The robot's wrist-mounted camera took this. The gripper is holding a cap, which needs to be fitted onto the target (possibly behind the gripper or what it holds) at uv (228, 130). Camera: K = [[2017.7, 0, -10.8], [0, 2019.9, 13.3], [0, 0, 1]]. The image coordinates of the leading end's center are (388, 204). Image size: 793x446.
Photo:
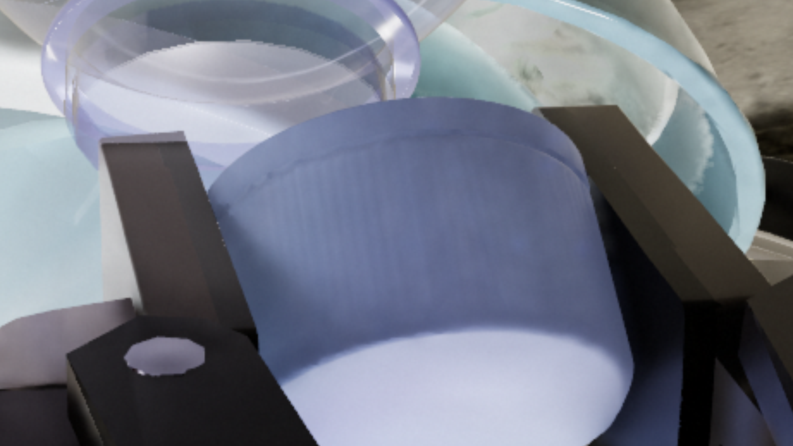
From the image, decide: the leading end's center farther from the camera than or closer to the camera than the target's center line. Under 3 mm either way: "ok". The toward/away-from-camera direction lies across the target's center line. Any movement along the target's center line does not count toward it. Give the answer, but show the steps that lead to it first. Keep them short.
Leading end at (388, 204), target at (228, 130)
Gap along the axis ≈ 5.7 mm
Pushed straight on, it lands at (384, 141)
Its miss has a component of 15.9 px farther from the camera
Scale that way ≈ 6.66 px/mm
Offset = 15.9 / 6.66 = 2.4 mm
So: ok

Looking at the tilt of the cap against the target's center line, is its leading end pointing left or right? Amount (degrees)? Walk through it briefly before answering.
Leading end at (388, 204)
10 mm back along its center line: (411, 318)
If it were straight, that would be at (395, 319)
The difference has a component of 16.1 px right
At about 13.52 px/mm, that's 16.1 / 13.52 = 1.2 mm
Its tail end leans asin(1.2 / 10) = 7° that way, so its leading end points left
So: Left, 7°

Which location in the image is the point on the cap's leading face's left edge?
(195, 228)

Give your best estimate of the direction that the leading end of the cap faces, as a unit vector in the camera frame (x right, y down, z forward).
[-0.06, -0.80, 0.60]

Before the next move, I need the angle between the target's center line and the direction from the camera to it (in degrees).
58°
